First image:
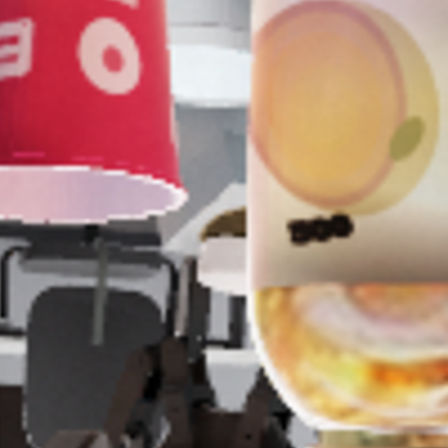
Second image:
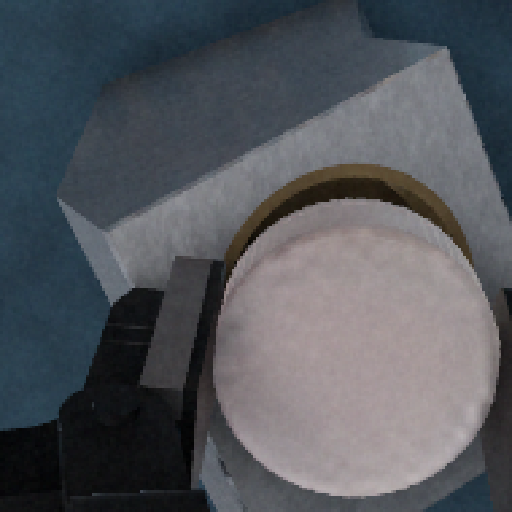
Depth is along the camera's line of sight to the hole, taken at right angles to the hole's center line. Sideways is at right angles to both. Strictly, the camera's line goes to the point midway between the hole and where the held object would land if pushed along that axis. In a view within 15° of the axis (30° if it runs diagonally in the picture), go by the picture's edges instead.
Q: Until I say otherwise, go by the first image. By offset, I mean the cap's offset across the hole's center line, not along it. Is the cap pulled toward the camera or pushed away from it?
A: pushed

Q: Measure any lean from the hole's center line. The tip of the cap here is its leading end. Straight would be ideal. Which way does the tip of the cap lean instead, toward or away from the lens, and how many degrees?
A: Toward the lens, 11°

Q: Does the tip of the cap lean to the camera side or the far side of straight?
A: It leans to the camera side, by 11°.

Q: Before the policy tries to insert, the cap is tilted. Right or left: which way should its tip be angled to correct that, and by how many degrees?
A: Left, 20 degrees

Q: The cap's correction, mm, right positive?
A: 3.0 mm
